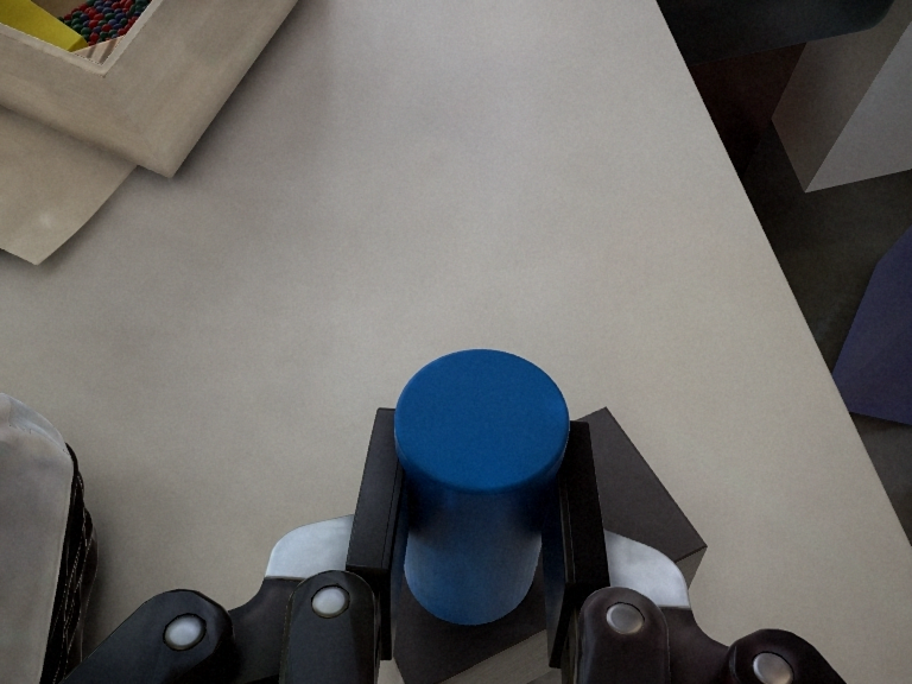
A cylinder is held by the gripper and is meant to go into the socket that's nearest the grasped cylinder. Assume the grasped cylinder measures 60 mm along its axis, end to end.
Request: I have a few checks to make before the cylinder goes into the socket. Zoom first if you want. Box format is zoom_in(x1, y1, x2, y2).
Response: zoom_in(260, 284, 660, 684)
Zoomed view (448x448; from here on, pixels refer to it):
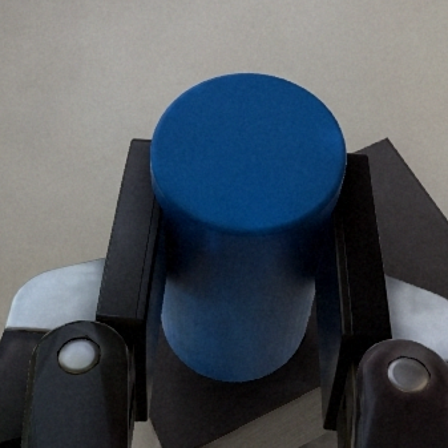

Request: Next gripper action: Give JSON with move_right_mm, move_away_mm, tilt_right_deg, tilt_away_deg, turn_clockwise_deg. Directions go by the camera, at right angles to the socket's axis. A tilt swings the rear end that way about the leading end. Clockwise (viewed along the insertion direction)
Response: {"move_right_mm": 0.7, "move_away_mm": 3.9, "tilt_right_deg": -4, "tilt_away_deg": 0, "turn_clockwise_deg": 0}

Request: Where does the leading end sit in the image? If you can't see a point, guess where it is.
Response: x=234, y=311

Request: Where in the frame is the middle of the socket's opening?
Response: x=237, y=311

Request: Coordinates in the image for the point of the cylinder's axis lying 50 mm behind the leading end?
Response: x=246, y=181

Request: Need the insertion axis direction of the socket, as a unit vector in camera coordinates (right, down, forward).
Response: [0.05, 0.62, 0.78]

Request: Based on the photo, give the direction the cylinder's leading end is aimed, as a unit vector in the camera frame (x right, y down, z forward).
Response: [-0.02, 0.62, 0.78]

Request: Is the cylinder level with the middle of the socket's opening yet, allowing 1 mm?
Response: no

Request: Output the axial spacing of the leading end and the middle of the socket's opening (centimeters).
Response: 0.90 cm

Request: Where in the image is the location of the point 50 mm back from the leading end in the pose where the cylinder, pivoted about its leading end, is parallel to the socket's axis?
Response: x=222, y=181

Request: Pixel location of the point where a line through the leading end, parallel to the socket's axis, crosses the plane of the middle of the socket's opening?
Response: x=236, y=329
